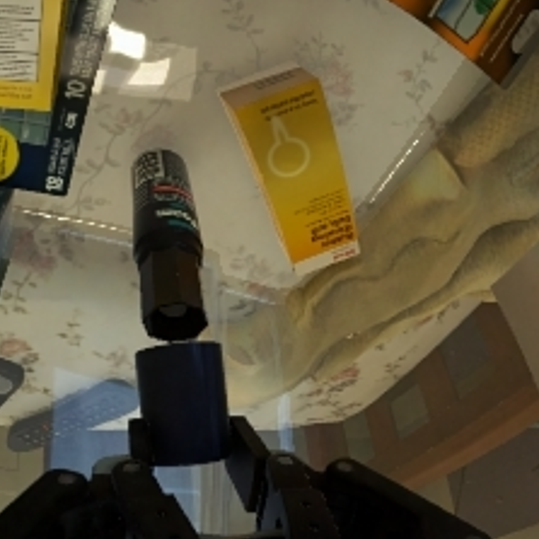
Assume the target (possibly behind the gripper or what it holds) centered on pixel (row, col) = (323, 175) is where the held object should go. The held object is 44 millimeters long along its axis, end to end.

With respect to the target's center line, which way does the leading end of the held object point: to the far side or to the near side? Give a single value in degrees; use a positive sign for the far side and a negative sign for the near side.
-26
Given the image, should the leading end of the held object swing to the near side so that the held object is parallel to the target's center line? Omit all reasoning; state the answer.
No
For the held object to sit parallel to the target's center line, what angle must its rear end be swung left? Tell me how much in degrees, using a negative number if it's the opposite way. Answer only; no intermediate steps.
2
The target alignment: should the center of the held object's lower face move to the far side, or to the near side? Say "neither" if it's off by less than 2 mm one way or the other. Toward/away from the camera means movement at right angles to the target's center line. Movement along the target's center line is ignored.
Far side
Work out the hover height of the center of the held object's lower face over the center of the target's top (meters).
0.0177
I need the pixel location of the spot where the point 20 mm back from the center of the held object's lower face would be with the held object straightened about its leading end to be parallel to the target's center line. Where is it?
(181, 394)
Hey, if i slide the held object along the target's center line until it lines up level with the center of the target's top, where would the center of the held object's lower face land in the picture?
(174, 314)
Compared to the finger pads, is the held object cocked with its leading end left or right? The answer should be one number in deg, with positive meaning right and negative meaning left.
-5
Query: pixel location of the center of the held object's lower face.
(177, 349)
